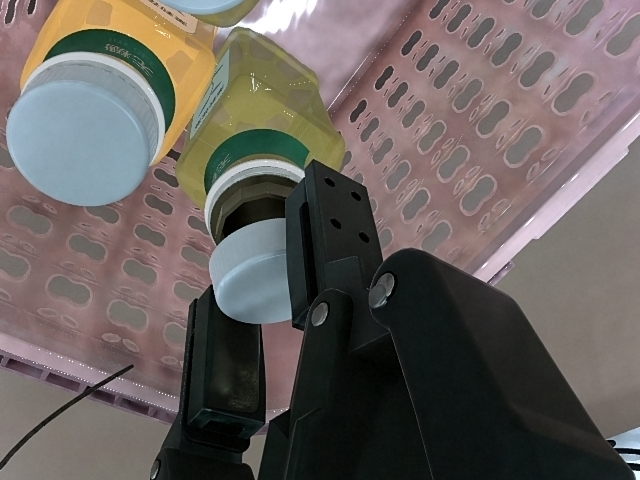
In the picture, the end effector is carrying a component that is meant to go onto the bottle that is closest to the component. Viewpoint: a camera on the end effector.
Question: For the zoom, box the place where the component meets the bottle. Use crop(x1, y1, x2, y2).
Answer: crop(190, 160, 380, 350)
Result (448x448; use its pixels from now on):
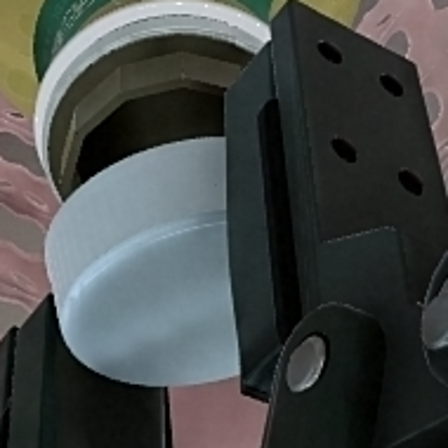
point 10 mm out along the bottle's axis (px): (185, 225)
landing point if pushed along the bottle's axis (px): (186, 197)
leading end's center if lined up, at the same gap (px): (185, 220)

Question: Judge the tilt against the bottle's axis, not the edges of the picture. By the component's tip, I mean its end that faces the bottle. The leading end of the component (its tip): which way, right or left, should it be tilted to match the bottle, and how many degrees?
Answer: Right, 6.8°
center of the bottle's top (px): (182, 185)

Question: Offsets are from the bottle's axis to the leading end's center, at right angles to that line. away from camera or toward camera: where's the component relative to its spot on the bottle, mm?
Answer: away from camera, 2.1 mm
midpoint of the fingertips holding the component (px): (190, 207)

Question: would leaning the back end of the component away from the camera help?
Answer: no

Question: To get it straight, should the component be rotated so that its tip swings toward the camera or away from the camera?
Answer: Away from the camera
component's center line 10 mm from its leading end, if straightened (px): (194, 277)
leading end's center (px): (190, 233)
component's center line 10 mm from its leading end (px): (205, 293)
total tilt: 19.7°
